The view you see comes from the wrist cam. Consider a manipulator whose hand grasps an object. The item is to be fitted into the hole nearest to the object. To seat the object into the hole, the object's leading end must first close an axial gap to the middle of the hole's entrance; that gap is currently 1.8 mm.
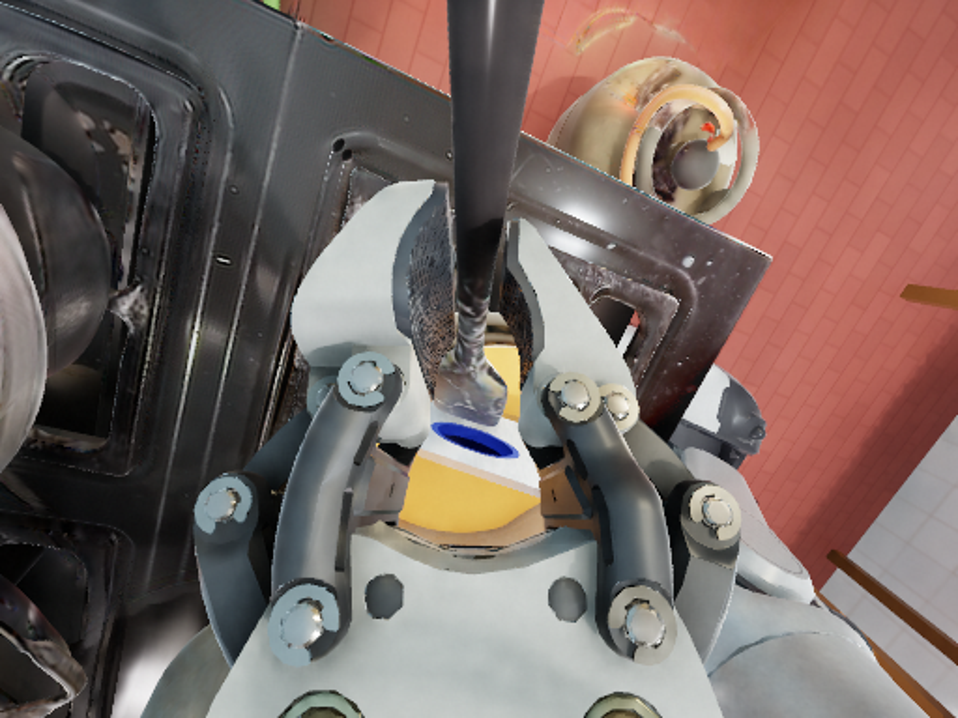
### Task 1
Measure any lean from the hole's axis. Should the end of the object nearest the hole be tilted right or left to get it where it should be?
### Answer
left
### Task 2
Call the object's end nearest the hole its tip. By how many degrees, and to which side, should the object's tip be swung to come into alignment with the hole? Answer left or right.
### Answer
2 degrees, left
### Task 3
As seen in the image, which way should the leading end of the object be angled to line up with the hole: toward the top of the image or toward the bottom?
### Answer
top
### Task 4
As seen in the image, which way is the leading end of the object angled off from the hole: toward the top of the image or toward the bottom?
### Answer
bottom
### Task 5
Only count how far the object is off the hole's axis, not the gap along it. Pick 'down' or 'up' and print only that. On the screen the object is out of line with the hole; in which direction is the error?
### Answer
up
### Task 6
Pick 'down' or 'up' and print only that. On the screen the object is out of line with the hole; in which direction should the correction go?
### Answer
down
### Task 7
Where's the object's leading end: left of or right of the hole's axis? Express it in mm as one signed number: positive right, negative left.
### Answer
-6.0
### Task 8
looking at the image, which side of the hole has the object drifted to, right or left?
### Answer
left
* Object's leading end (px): [464, 419]
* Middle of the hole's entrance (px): [475, 440]
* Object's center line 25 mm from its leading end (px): [466, 401]
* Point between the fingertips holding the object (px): [479, 221]
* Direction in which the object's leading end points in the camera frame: [-0.06, 0.50, 0.86]
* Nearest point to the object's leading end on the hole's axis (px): [475, 439]
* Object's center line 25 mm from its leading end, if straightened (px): [467, 410]
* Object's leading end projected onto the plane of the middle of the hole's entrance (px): [464, 420]
